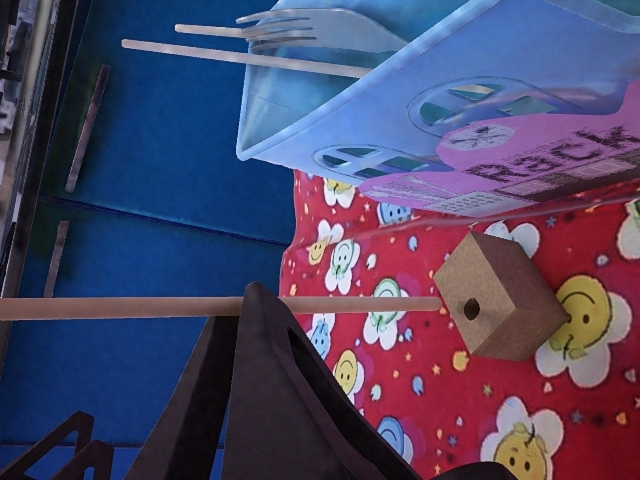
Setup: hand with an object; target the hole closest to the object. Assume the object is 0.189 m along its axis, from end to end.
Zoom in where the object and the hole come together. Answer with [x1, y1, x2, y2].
[340, 200, 510, 370]
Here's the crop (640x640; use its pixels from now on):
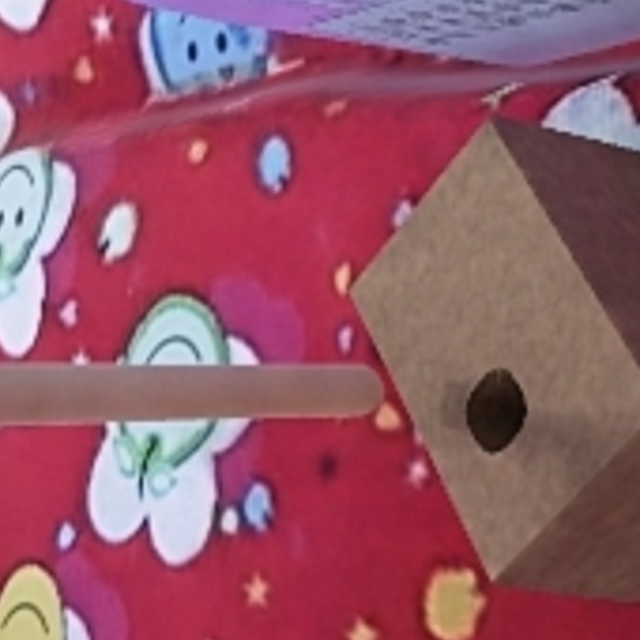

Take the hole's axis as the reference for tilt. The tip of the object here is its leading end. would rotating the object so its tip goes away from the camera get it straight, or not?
no

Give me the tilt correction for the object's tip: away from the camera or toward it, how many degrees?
Toward the camera, 22°

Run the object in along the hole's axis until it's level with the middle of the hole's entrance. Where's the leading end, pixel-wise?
[450, 404]

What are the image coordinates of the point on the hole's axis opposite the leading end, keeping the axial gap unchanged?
[409, 395]

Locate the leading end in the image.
[365, 389]

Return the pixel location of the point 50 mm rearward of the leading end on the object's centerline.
[73, 393]

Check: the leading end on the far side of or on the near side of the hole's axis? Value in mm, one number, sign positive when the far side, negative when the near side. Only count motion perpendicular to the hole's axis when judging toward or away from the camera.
6.8

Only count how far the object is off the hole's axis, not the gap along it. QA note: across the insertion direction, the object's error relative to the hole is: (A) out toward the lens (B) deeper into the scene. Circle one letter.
B

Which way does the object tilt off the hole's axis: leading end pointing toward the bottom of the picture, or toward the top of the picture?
up

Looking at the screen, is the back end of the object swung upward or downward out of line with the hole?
downward

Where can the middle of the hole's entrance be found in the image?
[495, 410]

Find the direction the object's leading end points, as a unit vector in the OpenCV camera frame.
[0.65, 0.08, 0.75]
